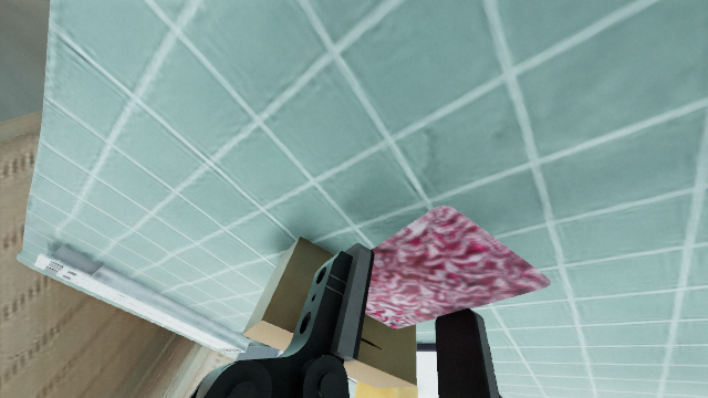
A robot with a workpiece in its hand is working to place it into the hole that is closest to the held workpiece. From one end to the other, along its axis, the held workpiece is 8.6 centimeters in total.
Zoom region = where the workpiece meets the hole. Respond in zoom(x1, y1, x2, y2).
zoom(270, 98, 570, 398)
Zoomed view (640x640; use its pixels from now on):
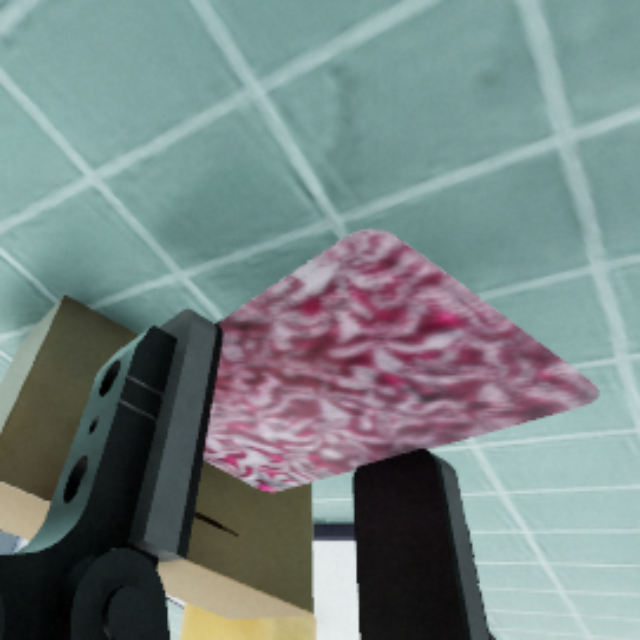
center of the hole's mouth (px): [159, 497]
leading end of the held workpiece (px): [184, 451]
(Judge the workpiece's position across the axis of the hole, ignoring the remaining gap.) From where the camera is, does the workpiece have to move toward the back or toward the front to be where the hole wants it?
back
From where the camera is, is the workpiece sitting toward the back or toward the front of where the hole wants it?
front
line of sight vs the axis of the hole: 33°
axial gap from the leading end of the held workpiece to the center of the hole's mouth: 22 mm
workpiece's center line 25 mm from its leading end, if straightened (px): [244, 424]
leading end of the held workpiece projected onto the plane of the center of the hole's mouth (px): [143, 469]
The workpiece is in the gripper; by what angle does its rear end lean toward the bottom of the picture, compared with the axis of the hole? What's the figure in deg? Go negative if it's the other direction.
1
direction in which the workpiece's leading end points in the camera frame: [-0.56, 0.54, 0.63]
